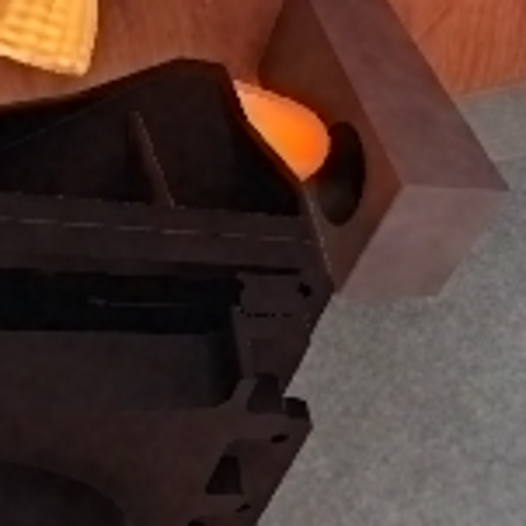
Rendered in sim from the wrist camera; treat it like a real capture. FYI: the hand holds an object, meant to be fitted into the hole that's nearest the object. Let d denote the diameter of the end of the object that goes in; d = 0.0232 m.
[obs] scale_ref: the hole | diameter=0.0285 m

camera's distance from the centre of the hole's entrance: 19.9 cm
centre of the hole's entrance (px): x=338, y=173
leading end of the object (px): x=325, y=144
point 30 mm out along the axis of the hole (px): x=234, y=166
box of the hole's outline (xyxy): [315, 120, 364, 225]
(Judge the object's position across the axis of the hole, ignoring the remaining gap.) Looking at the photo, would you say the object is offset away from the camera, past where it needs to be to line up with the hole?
Yes
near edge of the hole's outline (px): x=364, y=175
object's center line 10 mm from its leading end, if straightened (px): x=292, y=141
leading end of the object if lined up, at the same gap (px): x=329, y=172
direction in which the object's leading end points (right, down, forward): [0.89, 0.04, 0.46]
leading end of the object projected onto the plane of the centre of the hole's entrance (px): x=334, y=144
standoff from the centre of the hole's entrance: 2.7 mm
